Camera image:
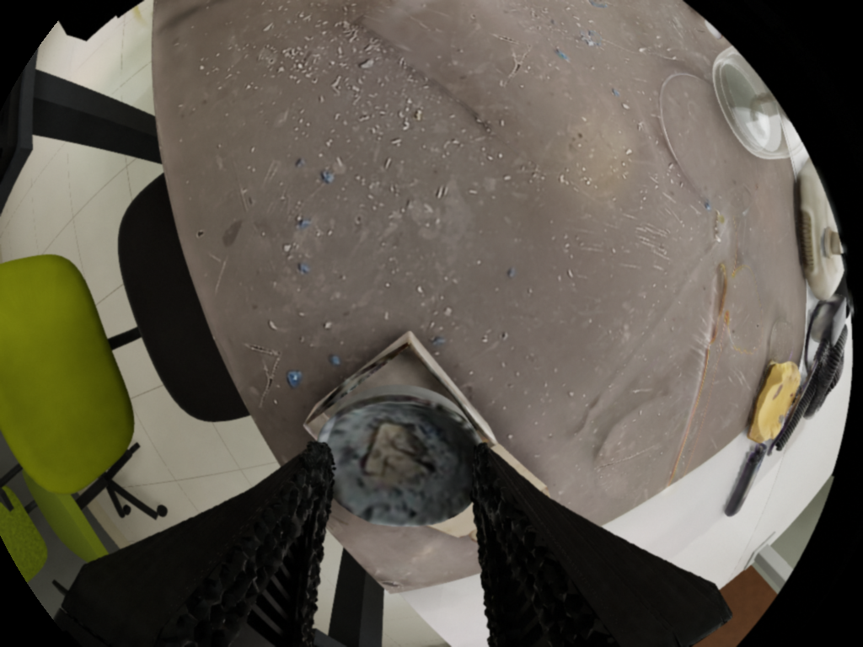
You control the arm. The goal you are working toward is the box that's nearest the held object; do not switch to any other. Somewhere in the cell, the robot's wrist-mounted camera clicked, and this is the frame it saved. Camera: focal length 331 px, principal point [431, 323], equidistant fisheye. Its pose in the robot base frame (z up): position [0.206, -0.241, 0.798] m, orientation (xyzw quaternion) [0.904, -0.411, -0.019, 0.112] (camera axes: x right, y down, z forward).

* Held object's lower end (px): [400, 449]
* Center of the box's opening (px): [401, 439]
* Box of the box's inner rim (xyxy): [304, 345, 495, 508]
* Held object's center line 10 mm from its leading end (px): [399, 467]
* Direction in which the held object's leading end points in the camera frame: [-0.05, -0.20, 0.98]
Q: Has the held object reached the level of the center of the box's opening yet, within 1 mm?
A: No
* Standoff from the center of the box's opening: 11.2 mm
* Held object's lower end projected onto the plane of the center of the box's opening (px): [401, 432]
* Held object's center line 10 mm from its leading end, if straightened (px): [399, 467]
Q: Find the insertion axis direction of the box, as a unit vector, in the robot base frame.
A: [0.00, 0.00, -1.00]
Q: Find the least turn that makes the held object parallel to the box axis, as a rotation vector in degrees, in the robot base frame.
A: [1, -1, 0]
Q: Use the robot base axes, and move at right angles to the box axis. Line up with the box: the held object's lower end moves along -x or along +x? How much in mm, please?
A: 2.5 mm -x
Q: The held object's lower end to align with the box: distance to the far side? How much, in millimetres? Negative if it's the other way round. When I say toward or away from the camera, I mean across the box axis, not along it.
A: 3.1
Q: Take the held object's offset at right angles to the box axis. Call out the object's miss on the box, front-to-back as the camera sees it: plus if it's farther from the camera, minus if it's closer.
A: -3.1 mm
